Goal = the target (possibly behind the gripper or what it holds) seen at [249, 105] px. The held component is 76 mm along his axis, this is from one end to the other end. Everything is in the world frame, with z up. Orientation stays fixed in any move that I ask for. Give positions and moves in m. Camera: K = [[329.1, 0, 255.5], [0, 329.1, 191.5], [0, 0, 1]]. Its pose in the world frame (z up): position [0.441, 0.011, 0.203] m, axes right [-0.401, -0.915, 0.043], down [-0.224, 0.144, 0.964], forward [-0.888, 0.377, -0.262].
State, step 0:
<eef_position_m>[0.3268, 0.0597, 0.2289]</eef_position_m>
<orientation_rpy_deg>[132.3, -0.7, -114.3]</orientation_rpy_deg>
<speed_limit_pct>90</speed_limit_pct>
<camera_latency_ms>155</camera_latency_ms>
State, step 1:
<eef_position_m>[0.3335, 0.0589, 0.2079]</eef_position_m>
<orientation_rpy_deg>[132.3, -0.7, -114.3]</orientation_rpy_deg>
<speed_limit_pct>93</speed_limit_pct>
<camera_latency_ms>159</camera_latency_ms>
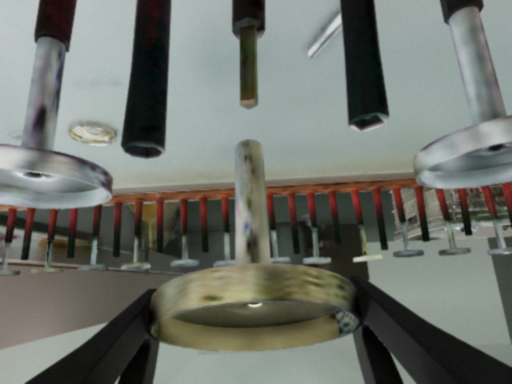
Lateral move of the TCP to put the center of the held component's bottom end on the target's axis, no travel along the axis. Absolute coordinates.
[0.3360, 0.0568, 0.2079]
